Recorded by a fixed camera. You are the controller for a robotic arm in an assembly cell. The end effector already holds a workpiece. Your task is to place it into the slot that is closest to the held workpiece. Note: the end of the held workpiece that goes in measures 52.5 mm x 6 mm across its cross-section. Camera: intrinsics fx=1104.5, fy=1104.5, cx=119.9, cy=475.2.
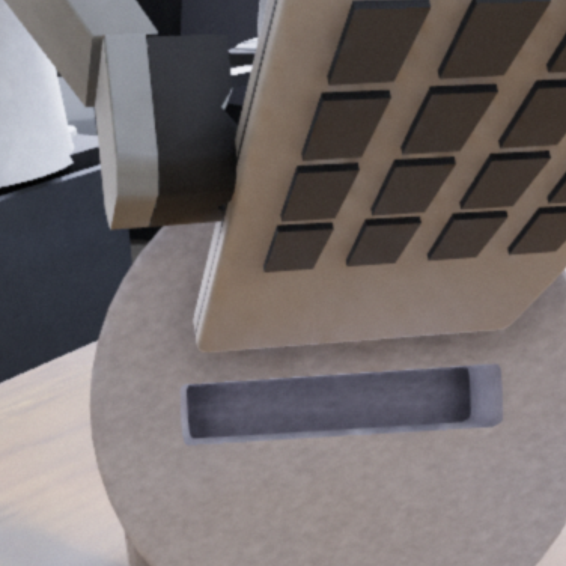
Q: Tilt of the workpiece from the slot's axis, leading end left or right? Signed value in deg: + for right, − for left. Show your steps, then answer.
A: Leading end at (352, 327)
50 mm back along its center line: (454, 154)
If it were straight, that would be at (397, 304)
The difference has a component of 59.3 px right
At about 8.74 px/mm, that's 59.3 / 8.74 = 6.8 mm
Its back end leans asin(6.8 / 50) = 8° that way, so its leading end points left
=> -8
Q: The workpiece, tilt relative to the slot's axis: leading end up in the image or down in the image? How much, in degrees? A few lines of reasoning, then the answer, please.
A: Leading end at (352, 327)
50 mm back along its center line: (454, 154)
If it were straight, that would be at (397, 304)
The difference has a component of 153.4 px up in the image
At about 8.67 px/mm, that's 153.4 / 8.67 = 17.7 mm
Its back end leans asin(17.7 / 50) = 21° that way, so its leading end points down in the image
=> down, 21°
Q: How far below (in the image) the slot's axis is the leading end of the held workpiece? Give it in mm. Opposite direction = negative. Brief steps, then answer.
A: Leading end at (352, 327), slot at (339, 405)
Gap along the axis ≈ 22.0 mm
Pushed straight in, it lands at (339, 333)
Its miss has a component of 71.4 px up in the image
Scale that way ≈ 5.54 px/mm
Offset = 71.4 / 5.54 = 12.9 mm
=> -12.9
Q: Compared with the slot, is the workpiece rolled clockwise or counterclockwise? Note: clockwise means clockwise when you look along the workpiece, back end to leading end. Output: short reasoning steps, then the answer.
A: Across its leading end, its midline runs from (198, 340) to (503, 314)
Matched to the slot, that would run from (197, 332) to (505, 322)
So it's rolled about 3° counterclockwise
=> counterclockwise
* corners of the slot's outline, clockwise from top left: (179, 384), (501, 363), (504, 426), (182, 445)
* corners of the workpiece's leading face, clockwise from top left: (195, 323), (500, 298), (507, 330), (200, 357)
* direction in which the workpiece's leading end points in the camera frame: [-0.04, 0.28, 0.96]
